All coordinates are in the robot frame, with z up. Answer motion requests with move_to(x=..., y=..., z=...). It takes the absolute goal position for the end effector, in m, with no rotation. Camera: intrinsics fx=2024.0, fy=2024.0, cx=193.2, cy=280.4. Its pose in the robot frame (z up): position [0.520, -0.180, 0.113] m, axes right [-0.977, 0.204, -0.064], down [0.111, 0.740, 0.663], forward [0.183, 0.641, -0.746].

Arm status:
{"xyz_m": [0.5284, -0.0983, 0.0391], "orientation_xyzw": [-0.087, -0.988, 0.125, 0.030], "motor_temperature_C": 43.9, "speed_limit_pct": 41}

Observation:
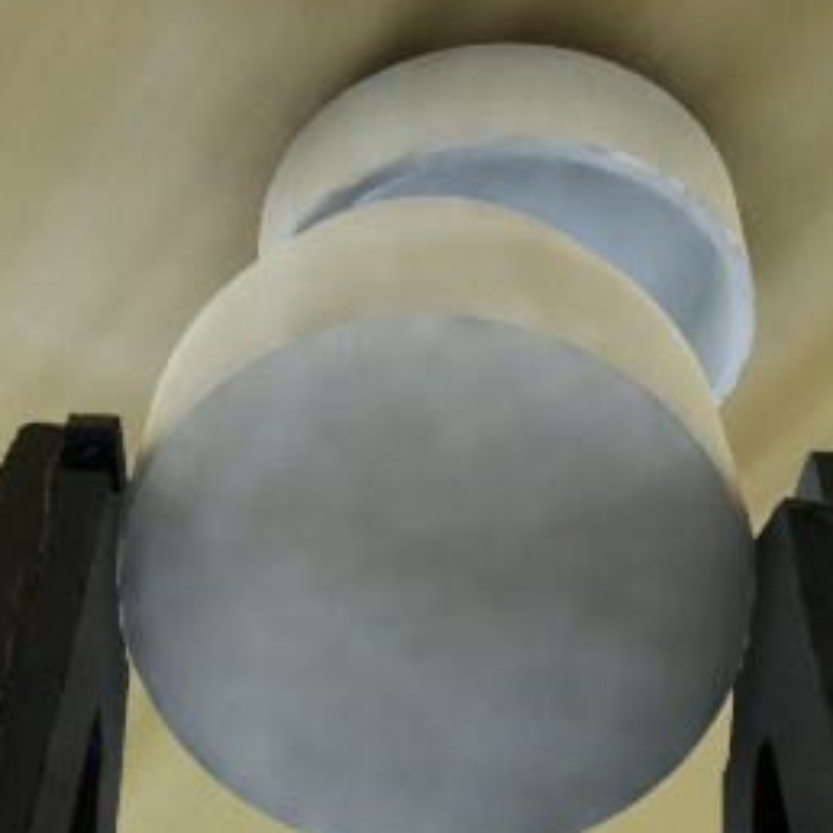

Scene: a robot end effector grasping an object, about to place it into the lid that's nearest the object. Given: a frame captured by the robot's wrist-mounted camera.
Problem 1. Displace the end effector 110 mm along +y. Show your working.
Now at [0.5284, -0.0983, 0.0391]
Move by [0.0000, 0.1100, 0.0000]
x: 0.5284 + 0.0000 = 0.5284
y: -0.0983 + 0.1100 = 0.0117
z: 0.0391 + 0.0000 = 0.0391
Final answer: move_to(x=0.5284, y=0.0117, z=0.0391)
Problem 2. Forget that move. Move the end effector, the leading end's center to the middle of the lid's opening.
move_to(x=0.5238, y=-0.0947, z=0.0290)
